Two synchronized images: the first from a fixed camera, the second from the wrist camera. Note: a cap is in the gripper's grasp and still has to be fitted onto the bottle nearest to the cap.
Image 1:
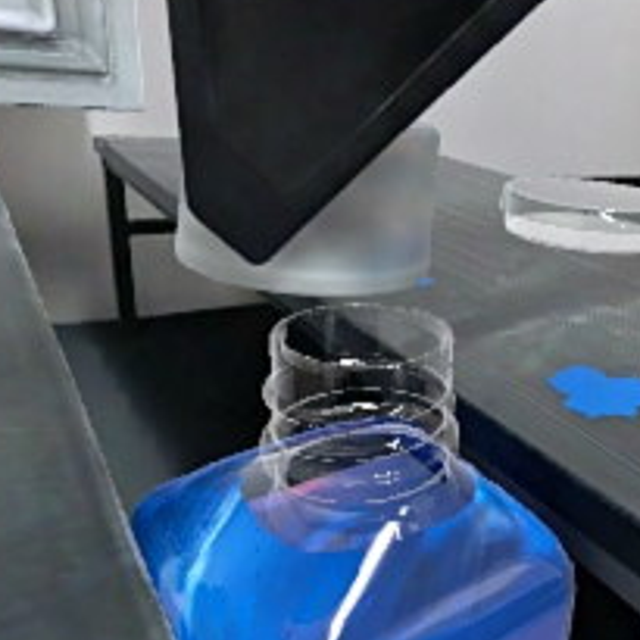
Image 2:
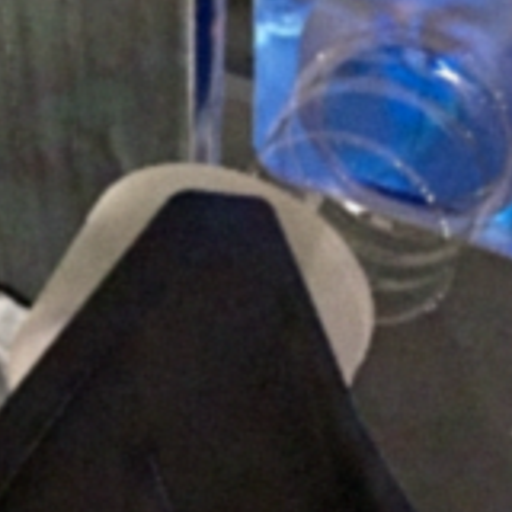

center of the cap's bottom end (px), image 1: [309, 259]
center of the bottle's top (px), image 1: [364, 330]
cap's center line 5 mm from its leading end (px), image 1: [311, 231]
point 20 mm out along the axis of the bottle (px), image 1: [365, 227]
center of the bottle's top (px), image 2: [342, 238]
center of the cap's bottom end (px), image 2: [226, 285]
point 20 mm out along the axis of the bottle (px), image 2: [287, 333]
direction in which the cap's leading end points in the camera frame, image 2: [0.44, -0.71, 0.55]
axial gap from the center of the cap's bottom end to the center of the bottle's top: 15.2 mm
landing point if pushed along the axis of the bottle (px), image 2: [271, 218]
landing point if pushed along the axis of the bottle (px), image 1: [309, 341]
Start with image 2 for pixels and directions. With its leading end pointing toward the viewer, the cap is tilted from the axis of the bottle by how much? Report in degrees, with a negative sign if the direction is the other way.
0
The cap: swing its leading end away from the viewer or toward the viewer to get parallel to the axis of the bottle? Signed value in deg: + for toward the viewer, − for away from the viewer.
0
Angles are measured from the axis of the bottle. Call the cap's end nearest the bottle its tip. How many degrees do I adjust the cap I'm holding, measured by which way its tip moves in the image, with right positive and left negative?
5°
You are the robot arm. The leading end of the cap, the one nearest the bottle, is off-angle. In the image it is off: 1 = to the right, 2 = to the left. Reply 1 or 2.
2
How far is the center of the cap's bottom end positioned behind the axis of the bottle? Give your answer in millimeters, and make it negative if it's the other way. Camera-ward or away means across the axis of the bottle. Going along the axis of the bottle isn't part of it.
4.1
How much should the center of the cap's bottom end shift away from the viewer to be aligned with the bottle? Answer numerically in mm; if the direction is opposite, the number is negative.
-4.1
